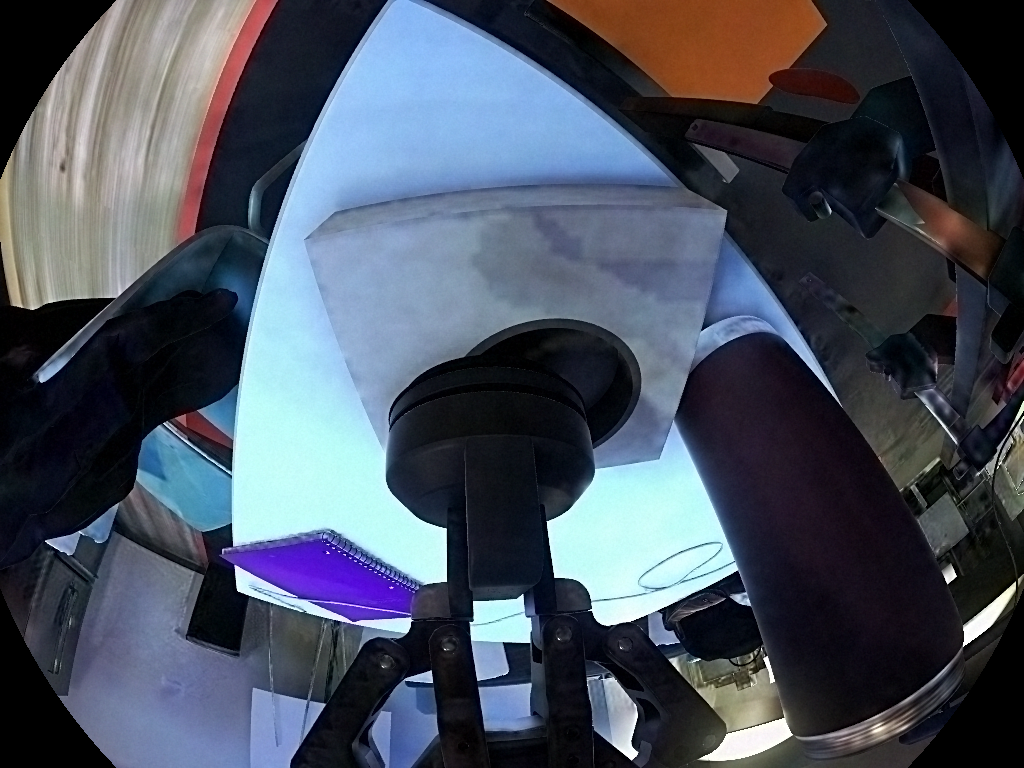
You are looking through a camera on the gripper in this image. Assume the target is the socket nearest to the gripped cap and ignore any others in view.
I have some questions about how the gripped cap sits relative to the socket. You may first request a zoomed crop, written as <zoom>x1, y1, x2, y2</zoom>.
<zoom>270, 190, 780, 700</zoom>
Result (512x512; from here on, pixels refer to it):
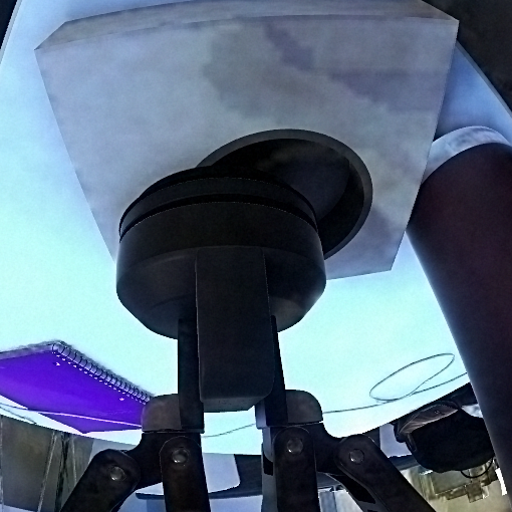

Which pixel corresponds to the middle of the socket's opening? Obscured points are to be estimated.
(277, 215)

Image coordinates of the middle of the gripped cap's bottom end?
(217, 222)

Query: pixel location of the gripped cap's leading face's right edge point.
(302, 212)

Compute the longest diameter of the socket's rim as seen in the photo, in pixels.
181 px

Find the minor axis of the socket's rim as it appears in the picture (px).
129 px

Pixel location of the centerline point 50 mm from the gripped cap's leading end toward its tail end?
(225, 343)

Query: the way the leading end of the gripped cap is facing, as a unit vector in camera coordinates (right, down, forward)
[-0.09, -0.79, 0.61]

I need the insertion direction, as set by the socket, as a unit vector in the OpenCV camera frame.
[-0.09, -0.66, 0.75]

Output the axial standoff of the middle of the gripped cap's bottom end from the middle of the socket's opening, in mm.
9 mm

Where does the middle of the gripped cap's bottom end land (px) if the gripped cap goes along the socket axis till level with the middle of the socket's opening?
(216, 207)

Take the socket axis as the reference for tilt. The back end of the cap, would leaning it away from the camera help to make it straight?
No

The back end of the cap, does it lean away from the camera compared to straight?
Yes

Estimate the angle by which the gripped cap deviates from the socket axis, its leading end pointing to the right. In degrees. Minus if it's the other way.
1

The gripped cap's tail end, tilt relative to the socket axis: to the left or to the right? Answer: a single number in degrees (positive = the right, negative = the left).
-1

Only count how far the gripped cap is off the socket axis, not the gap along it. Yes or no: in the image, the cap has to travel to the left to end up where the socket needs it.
No

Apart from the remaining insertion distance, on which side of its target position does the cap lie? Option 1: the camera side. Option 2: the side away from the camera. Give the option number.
1

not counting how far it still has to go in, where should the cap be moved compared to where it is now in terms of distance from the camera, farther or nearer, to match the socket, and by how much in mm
farther, 10 mm

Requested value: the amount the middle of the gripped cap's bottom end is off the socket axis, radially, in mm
27 mm
